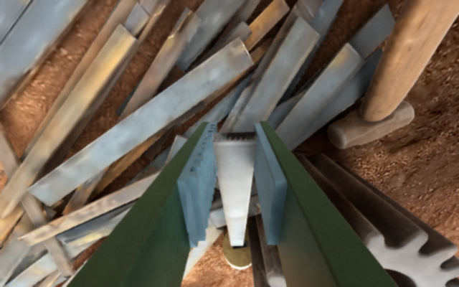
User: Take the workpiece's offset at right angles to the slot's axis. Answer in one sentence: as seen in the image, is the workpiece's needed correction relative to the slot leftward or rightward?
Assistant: Its needed correction is rightward.

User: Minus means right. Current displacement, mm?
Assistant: 5.3 mm

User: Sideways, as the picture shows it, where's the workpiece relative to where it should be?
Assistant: Too far left
